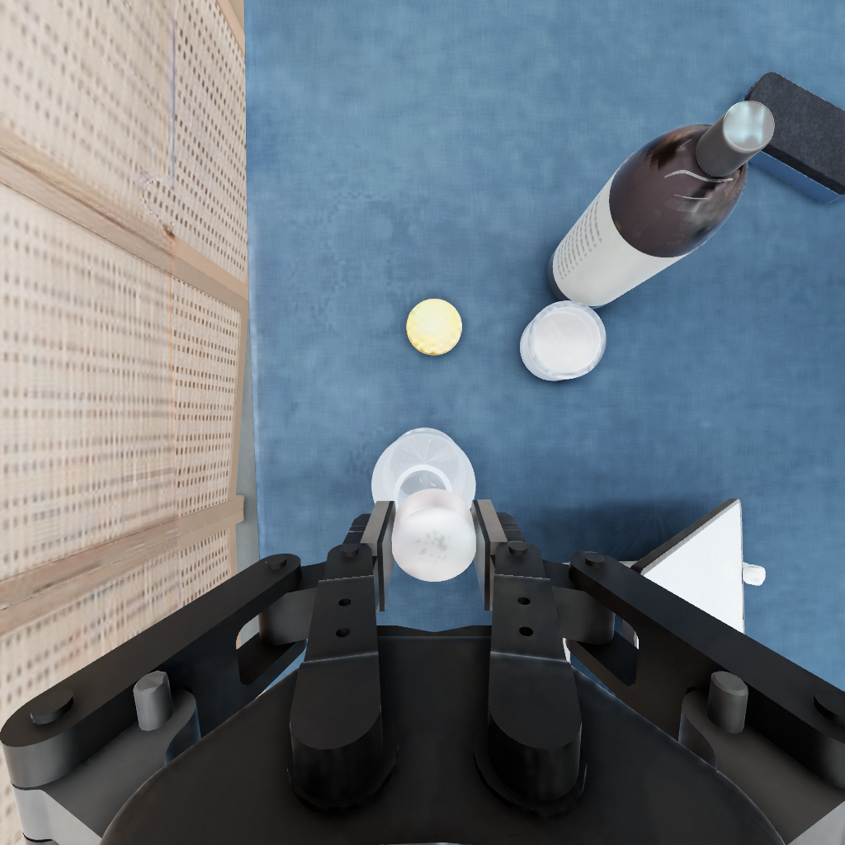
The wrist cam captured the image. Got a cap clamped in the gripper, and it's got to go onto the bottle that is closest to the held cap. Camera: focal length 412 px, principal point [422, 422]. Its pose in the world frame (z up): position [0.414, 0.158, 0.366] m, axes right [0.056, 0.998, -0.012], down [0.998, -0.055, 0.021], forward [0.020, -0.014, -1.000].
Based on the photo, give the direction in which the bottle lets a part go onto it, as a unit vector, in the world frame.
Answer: [0.00, 0.00, -1.00]

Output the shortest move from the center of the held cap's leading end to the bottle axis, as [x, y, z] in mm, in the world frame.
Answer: [-0.2, -4.6, 0.0]

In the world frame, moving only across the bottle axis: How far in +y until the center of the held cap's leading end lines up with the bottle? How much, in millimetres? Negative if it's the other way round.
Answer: -4.6

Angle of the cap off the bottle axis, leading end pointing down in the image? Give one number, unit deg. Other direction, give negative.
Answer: -15.1

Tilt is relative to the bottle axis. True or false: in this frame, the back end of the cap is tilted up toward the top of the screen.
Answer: False

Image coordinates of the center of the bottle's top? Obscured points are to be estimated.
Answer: [423, 493]

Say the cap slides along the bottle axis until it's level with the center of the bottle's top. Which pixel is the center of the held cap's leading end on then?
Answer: [431, 493]

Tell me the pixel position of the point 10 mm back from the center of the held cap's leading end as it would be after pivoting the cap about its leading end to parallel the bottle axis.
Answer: [433, 531]
